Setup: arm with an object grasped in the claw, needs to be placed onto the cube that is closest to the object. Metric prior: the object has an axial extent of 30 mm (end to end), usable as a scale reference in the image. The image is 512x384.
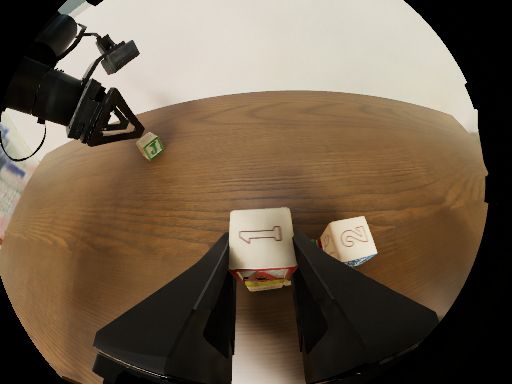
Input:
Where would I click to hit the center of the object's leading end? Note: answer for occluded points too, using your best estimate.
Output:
(262, 256)
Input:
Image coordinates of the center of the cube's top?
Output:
(263, 266)
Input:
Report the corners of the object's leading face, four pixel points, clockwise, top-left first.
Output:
(238, 234), (284, 232), (289, 279), (237, 281)
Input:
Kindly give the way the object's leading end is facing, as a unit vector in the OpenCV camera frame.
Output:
[0.05, 0.61, 0.79]
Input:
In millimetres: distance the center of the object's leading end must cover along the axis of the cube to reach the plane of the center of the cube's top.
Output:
Can't tell exactly when looking along the axis: probably 28 to 43 mm. A look from the side would help.
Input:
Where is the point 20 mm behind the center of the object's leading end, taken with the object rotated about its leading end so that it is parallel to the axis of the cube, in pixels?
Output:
(261, 245)
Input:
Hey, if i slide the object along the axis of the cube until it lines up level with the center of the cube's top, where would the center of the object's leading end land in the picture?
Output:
(263, 268)
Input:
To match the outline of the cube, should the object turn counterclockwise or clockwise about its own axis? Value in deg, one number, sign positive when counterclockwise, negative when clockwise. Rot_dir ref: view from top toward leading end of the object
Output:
4.4
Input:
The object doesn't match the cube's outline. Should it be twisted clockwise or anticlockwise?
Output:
anticlockwise
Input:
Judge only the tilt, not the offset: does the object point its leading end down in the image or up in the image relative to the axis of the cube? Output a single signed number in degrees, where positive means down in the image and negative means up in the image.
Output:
1.0
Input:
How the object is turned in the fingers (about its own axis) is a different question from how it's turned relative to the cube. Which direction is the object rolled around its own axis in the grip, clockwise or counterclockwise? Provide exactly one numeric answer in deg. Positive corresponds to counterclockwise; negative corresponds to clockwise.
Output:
-0.6
